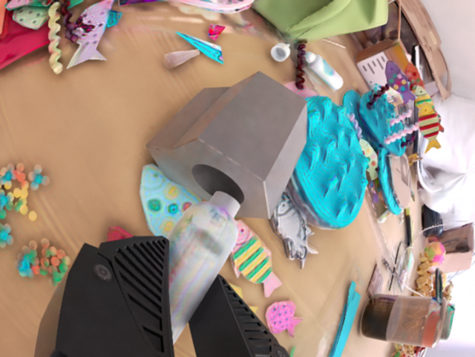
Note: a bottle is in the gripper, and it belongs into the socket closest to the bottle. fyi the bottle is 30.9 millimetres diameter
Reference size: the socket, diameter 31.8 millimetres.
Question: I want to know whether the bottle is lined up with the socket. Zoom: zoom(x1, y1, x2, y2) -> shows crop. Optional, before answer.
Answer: zoom(110, 140, 310, 340)
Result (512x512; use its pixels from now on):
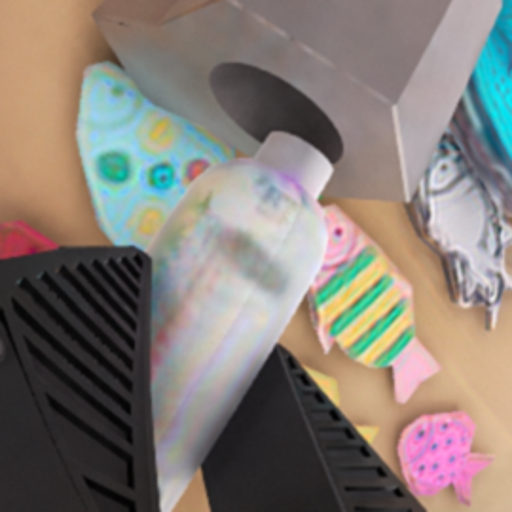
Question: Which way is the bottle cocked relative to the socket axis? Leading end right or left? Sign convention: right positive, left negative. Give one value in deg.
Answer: 0
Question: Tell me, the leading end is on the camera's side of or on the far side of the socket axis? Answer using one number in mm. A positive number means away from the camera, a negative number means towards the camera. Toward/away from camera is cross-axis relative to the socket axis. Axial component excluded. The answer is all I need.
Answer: 4.8
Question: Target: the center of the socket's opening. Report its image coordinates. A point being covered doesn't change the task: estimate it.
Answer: (274, 117)
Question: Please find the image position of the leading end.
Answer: (300, 154)
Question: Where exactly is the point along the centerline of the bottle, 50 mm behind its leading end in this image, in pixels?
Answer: (169, 360)
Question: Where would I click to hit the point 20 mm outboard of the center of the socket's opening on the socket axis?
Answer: (220, 196)
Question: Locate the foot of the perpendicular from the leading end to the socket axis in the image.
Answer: (270, 123)
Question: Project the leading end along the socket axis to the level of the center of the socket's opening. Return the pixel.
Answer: (304, 148)
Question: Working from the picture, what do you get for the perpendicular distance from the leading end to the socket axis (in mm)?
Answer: 10.0 mm
